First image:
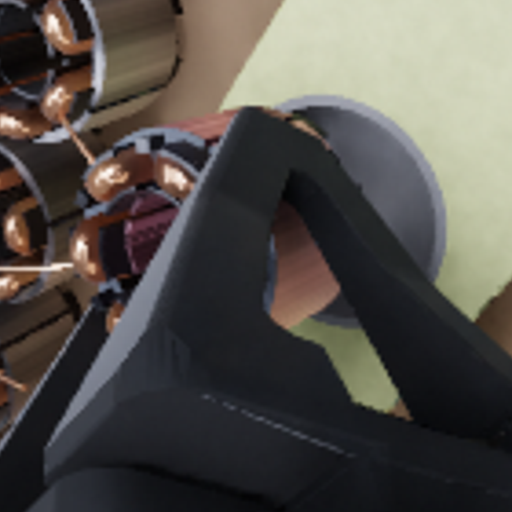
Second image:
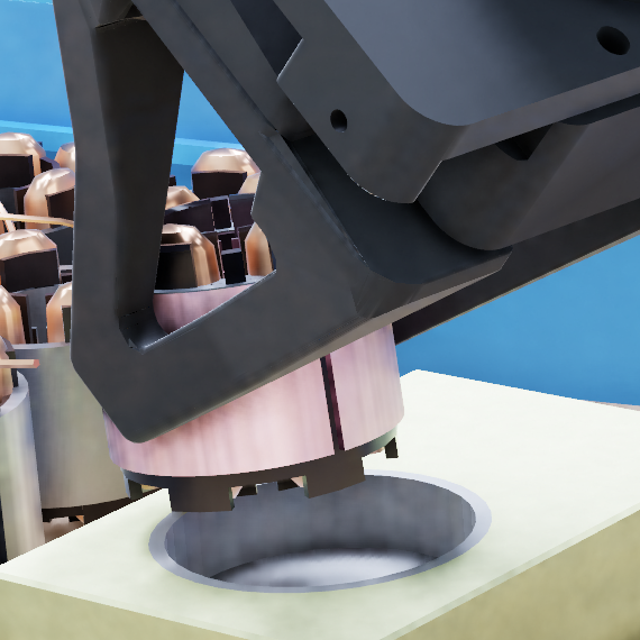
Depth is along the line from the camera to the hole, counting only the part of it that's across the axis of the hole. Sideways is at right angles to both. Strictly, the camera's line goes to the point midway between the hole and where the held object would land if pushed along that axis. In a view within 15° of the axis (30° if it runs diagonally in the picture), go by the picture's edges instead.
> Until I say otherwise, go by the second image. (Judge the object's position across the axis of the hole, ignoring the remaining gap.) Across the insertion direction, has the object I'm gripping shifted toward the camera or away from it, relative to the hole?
It has shifted away from the camera.
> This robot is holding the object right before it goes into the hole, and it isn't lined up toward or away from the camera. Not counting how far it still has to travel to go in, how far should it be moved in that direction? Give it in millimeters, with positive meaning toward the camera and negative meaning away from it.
+3.2 mm
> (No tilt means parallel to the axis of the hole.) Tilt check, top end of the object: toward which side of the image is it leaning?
Left
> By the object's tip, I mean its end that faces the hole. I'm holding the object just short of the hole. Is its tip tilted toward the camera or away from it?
Toward the camera.
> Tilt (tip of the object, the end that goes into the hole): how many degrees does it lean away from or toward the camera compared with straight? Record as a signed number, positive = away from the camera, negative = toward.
-5°
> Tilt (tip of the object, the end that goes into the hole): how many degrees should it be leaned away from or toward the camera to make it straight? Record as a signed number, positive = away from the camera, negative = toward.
5°
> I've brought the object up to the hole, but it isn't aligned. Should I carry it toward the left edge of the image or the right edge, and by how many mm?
The right edge, 6.4 mm
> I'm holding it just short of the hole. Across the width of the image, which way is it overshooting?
To the left.
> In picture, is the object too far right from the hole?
No
